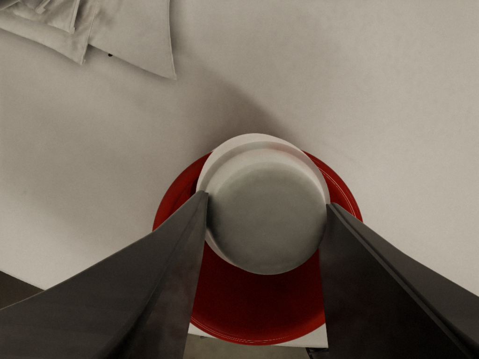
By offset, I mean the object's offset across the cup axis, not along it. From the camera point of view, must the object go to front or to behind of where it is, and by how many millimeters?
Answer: To behind, 27.4 mm
